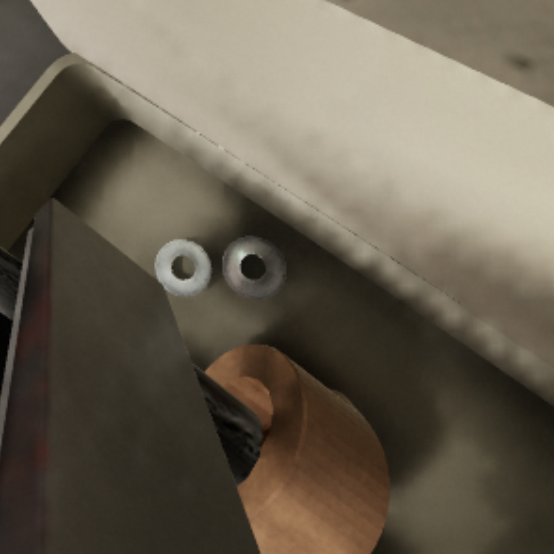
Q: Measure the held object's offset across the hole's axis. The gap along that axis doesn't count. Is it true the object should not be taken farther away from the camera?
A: No
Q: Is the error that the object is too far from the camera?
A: No
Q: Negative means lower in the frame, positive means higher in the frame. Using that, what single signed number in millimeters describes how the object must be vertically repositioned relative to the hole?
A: +3.6 mm
